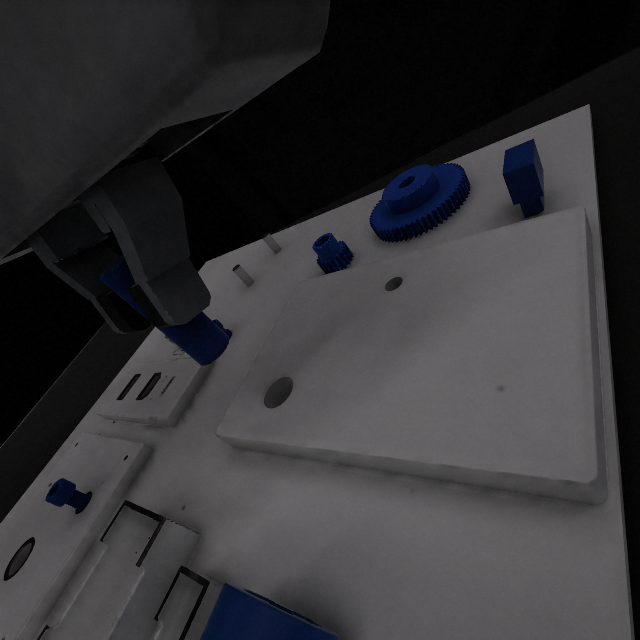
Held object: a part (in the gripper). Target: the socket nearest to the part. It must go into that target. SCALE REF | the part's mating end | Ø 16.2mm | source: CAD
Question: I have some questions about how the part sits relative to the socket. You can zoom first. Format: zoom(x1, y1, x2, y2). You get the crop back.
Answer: zoom(100, 200, 370, 470)
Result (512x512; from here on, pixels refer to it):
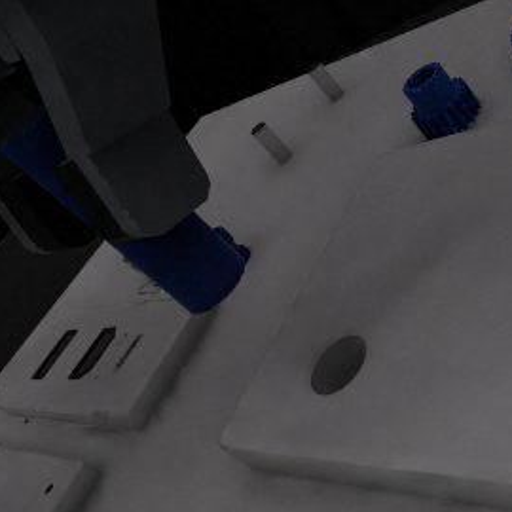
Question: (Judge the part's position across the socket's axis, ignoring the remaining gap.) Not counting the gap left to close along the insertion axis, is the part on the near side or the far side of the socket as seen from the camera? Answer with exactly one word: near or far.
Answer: far
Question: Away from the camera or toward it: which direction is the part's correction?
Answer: Toward the camera.
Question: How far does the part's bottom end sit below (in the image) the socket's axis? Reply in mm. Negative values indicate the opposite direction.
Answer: +4.6
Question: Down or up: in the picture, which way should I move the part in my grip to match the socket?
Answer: up
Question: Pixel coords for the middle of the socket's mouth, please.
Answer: (337, 364)
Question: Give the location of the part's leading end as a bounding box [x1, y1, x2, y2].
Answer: [189, 257, 246, 315]
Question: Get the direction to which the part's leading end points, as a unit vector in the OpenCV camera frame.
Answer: [0.54, 0.67, 0.51]
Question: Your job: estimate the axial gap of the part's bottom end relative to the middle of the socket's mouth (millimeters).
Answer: 35.0
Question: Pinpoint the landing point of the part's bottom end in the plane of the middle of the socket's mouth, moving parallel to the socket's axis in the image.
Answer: (318, 372)
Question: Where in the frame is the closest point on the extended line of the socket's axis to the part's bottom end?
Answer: (237, 274)
